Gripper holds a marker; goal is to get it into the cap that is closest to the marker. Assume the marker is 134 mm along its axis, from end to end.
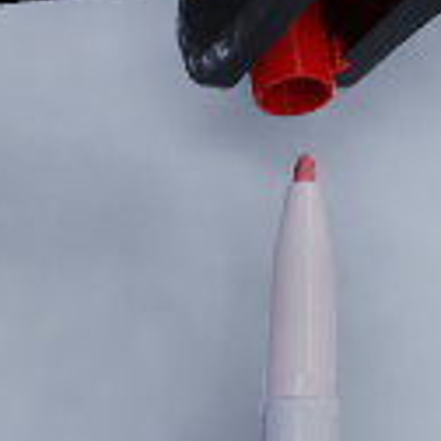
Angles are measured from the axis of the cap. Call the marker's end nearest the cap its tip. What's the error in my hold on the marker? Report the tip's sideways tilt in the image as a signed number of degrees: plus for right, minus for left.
10.6°
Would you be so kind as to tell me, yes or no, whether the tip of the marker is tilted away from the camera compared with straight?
No
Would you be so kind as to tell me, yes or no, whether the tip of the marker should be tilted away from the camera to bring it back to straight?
Yes
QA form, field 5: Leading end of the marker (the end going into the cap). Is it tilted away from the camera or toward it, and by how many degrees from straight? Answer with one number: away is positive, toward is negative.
-12.3°
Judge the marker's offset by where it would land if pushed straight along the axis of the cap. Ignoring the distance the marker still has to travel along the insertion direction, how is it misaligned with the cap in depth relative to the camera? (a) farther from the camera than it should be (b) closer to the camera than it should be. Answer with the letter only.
a
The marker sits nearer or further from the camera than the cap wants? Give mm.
Further, 2.8 mm.
